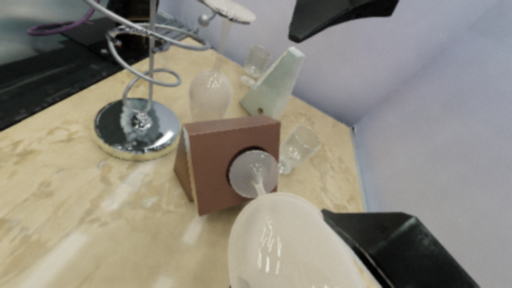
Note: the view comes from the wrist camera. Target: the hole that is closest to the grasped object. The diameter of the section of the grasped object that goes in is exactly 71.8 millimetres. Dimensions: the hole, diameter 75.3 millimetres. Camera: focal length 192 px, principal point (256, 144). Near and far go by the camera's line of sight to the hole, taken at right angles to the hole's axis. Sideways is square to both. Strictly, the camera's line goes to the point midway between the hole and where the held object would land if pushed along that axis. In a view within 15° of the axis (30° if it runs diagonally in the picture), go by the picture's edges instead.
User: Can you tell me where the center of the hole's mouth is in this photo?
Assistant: (250, 169)
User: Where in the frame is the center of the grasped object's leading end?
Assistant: (254, 174)
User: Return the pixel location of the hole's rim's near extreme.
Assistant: (235, 154)
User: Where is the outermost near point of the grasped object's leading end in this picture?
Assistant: (238, 156)
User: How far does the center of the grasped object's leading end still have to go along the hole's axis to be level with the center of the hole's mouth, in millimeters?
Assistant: 15.2 mm
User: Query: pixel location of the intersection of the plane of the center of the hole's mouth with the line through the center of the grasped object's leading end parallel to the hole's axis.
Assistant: (250, 169)
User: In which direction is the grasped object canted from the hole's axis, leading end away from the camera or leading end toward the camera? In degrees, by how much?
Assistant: Away, 18 degrees
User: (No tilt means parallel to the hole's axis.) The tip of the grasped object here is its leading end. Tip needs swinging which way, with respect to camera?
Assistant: Toward the camera.
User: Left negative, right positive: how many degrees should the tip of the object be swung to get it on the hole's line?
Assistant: -9°
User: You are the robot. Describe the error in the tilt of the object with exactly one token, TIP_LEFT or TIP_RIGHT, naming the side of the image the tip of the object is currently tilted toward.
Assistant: TIP_RIGHT
